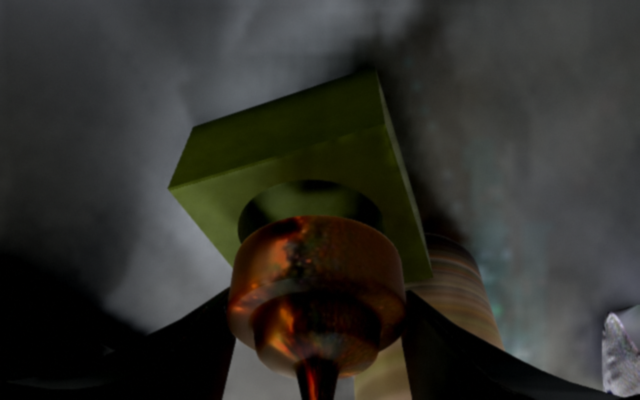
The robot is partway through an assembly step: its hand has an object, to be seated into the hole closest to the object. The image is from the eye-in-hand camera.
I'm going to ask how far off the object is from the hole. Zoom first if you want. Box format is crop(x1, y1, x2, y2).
crop(110, 40, 470, 400)
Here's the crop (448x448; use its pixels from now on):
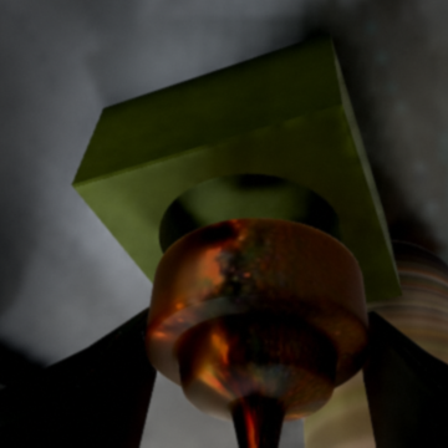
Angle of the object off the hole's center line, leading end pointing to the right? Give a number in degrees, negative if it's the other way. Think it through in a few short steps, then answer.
Leading end at (258,286)
30 mm back along its center line: (256,390)
If it were straight, that would be at (256,388)
The difference has a component of 0.5 px to the right
At about 4.21 px/mm, that's 0.5 / 4.21 = 0.1 mm
Its tail end leans asin(0.1 / 30) = 0° that way
Answer: 0
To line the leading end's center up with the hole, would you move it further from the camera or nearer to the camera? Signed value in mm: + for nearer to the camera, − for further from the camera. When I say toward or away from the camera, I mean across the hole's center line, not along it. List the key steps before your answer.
Leading end at (258,286), hole at (251,243)
Gap along the axis ≈ 22.2 mm
Pushed straight in, it lands at (259,228)
Its miss has a component of 15.6 px nearer to the camera
Scale that way ≈ 2.18 px/mm
Offset = 15.6 / 2.18 = 7.2 mm
Answer: -7.2
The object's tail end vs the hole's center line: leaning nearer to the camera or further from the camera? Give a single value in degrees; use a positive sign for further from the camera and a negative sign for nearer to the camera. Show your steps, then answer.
Leading end at (258,286)
30 mm back along its center line: (256,390)
If it were straight, that would be at (256,388)
The difference has a component of 2.1 px further from the camera
At about 2.05 px/mm, that's 2.1 / 2.05 = 1.0 mm
Its tail end leans asin(1.0 / 30) = 2° that way, so its leading end points nearer to the camera
Answer: +2
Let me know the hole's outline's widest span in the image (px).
185 px
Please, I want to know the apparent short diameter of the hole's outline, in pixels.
125 px
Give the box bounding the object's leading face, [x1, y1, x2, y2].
[155, 216, 362, 339]
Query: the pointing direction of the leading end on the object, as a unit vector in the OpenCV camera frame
[0.01, -0.71, 0.71]
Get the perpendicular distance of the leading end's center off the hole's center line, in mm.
7.6 mm
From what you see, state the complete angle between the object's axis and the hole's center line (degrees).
2°
